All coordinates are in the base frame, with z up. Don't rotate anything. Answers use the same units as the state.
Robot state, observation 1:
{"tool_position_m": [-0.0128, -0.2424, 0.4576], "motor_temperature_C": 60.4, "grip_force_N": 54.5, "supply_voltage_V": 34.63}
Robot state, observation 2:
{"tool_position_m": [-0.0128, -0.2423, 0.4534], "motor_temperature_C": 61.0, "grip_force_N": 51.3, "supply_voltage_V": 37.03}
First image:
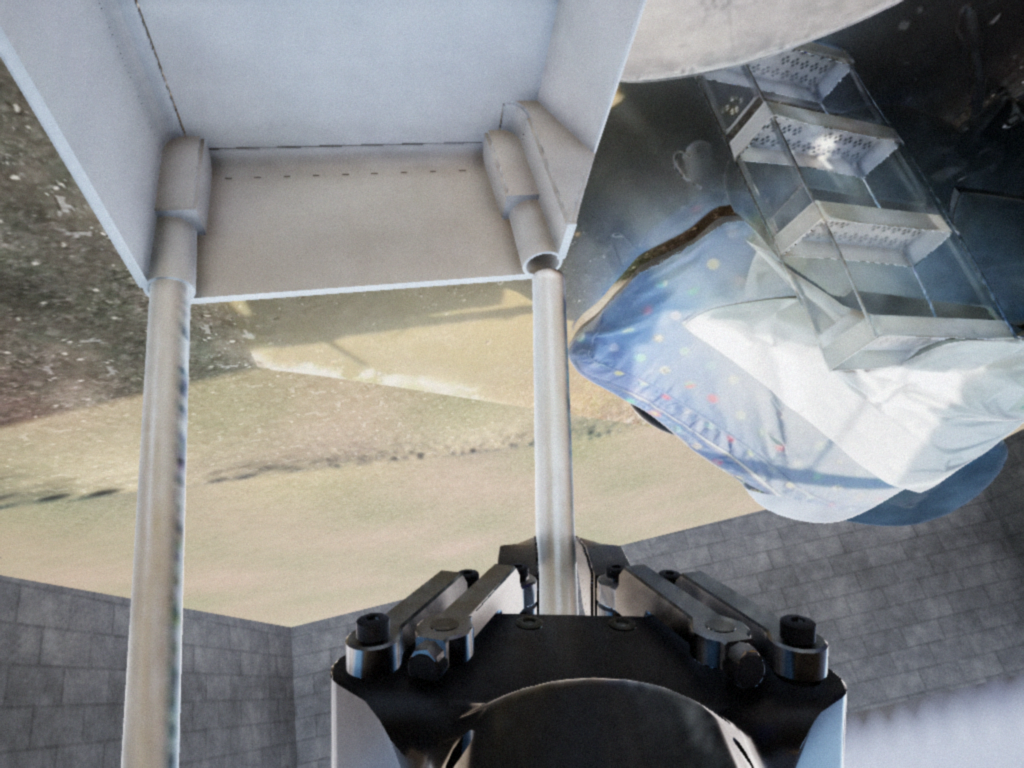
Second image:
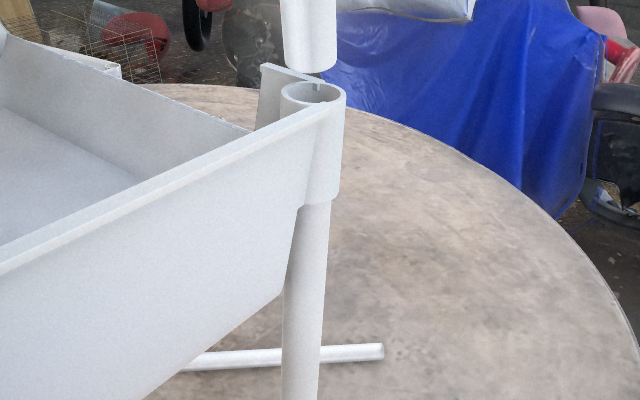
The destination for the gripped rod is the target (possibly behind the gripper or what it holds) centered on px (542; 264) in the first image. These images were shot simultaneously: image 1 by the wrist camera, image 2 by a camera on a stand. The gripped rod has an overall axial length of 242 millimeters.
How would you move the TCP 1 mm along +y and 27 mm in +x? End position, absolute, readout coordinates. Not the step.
[0.0142, -0.2413, 0.4534]
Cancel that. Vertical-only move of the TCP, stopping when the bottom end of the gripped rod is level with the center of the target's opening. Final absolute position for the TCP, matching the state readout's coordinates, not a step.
[-0.0128, -0.2423, 0.4448]
